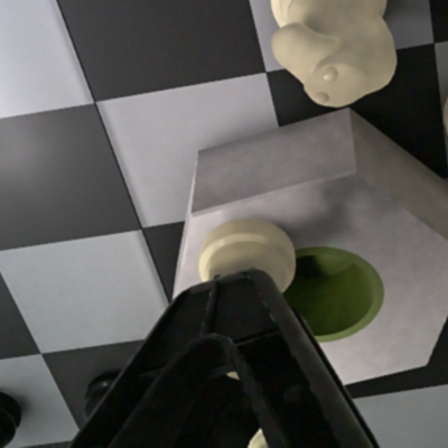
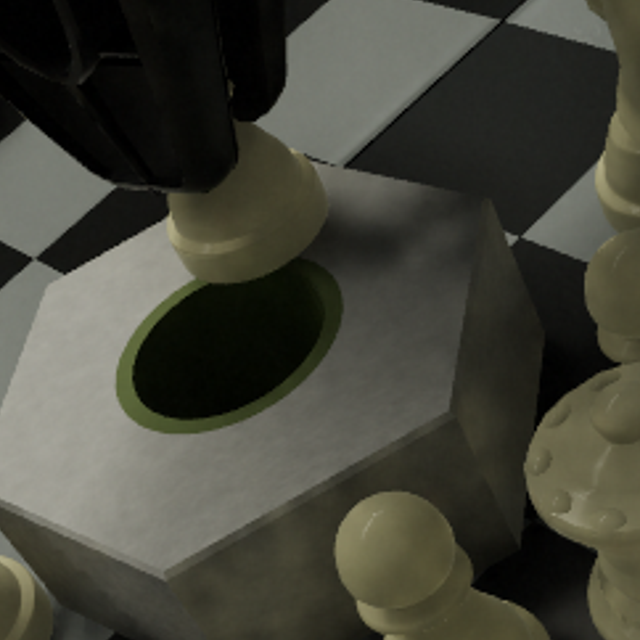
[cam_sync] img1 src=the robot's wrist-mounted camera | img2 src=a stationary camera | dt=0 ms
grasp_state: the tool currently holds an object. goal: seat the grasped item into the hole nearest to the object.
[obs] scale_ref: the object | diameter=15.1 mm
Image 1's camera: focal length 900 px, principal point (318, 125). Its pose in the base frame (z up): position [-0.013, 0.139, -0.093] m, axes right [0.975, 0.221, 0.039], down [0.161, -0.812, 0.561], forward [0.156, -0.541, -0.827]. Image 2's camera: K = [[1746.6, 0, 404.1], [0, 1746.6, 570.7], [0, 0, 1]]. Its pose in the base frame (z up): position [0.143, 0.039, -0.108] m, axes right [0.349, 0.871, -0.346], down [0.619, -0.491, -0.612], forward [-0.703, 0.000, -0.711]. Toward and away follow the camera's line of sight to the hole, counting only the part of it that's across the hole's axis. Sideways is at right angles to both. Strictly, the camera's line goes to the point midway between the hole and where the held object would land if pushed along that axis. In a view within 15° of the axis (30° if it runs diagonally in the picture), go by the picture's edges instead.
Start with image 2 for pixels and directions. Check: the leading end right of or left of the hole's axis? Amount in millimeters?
Right, 7.3 mm

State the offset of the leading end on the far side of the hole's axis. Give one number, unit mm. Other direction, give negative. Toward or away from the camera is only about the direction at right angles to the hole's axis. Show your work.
Image 2: leading end at (255, 230), hole at (227, 341)
Image 1: leading end at (247, 253), hole at (317, 296)
Let g be the gap along the axis, d the offset away from image 2's camera, and s the offset to the right in image 2
s ≈ 7.3 mm
In image 2 it looks 7.6 mm out along the axis: 0.81 g + 0.59 d - 0.02 s = 7.6
In image 1 it looks -10.8 mm across the axis (right is positive): -0.97 d + 0.26 s = -10.8
Solving: g = 0.0 mm, d = 13.1 mm
Answer: 13.1
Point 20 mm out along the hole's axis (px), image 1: (322, 394)
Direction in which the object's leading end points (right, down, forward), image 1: [-0.04, -0.56, 0.83]
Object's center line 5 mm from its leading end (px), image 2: (233, 189)
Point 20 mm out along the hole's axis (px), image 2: (124, 167)
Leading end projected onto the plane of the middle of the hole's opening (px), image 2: (255, 230)
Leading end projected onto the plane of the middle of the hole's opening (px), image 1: (247, 253)
